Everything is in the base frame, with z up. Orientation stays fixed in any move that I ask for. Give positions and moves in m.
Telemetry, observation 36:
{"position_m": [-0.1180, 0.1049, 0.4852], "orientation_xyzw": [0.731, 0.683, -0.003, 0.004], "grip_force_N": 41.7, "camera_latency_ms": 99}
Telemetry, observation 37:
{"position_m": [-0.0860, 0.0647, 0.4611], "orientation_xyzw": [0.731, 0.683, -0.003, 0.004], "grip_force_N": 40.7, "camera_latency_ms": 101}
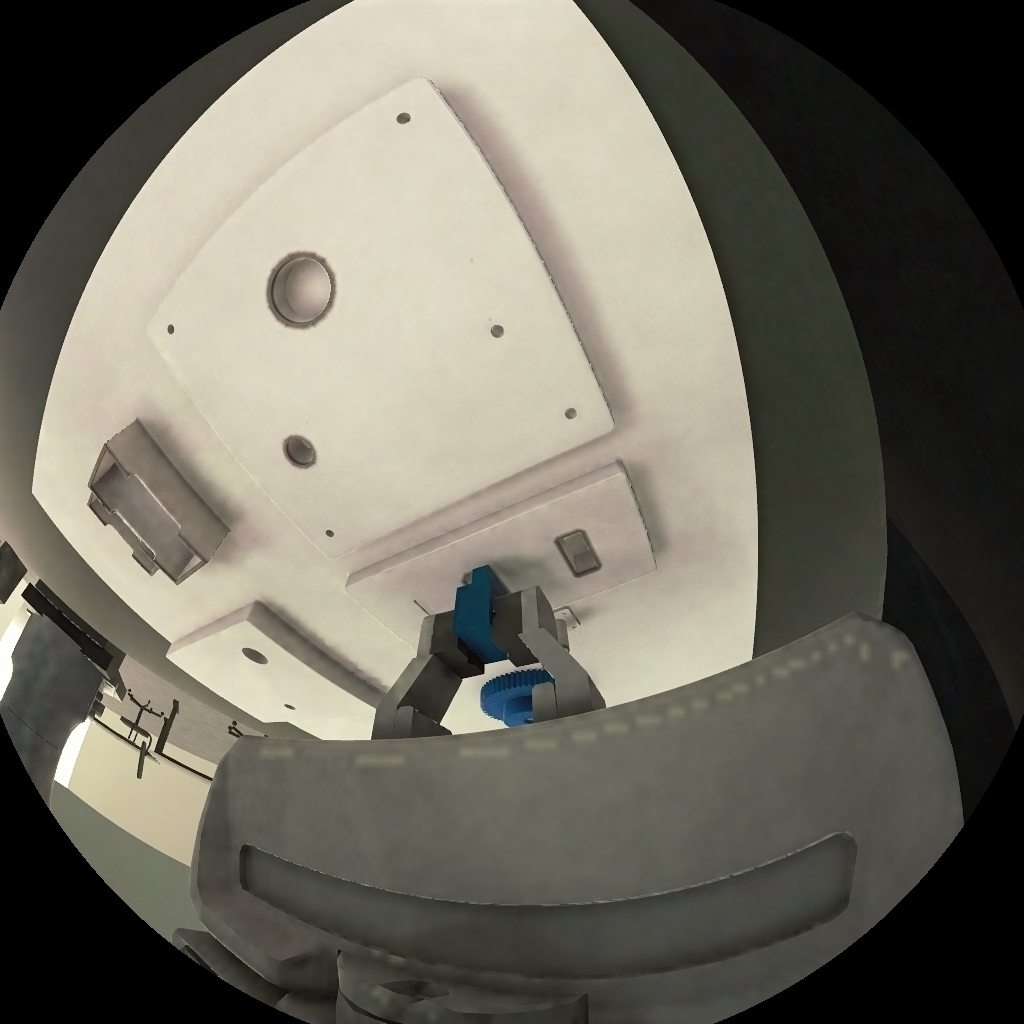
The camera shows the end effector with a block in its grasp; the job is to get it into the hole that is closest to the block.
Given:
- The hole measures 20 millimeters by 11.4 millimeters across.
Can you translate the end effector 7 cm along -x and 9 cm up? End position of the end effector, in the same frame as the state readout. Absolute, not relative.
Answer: [-0.1560, 0.0647, 0.5511]

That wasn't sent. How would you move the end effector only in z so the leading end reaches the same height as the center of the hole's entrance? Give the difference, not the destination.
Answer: [0.0000, 0.0000, -0.0065]

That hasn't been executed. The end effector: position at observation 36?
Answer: [-0.1180, 0.1049, 0.4852]
